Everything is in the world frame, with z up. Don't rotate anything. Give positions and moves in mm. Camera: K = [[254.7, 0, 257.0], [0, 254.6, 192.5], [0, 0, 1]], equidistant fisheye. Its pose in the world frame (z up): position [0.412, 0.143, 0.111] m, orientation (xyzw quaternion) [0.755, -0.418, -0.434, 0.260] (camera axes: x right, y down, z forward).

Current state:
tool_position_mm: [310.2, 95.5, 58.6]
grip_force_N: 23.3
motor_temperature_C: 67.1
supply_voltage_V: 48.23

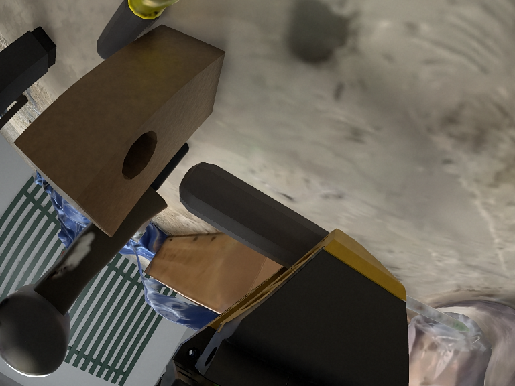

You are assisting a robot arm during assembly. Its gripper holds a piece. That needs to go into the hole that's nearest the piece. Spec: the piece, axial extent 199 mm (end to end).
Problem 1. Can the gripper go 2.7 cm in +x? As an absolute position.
[337.2, 95.5, 58.6]
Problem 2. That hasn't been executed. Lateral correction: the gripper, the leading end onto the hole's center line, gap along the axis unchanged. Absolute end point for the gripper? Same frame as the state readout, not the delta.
[311.2, 95.5, 61.8]
